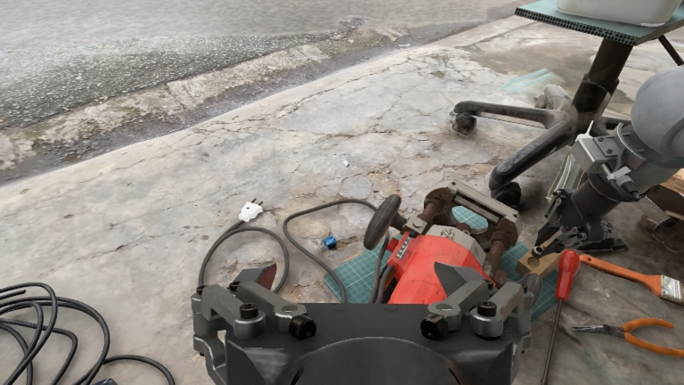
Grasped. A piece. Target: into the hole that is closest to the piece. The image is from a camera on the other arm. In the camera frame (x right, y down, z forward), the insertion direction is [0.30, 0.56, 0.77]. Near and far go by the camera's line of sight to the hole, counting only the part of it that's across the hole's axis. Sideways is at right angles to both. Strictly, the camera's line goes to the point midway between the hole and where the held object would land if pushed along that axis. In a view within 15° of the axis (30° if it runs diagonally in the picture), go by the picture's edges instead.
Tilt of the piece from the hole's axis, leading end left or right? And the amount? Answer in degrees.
Can't tell exactly from this view: somewhere between 29° left and 0°. I'd look again from closer, or from another side.
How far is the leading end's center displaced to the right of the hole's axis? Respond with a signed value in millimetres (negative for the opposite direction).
2.4
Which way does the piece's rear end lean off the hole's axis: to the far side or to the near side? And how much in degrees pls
Hard to tell from this view: probably between 24° to the near side and 12° to the far side. I'd look again from closer, or from another side.
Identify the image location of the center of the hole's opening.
(533, 261)
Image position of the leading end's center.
(536, 253)
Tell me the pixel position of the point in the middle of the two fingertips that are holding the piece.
(537, 252)
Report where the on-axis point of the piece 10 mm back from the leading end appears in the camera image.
(538, 250)
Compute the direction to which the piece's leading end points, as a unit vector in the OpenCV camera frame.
[0.10, 0.62, 0.78]
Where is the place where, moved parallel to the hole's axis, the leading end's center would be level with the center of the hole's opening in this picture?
(535, 261)
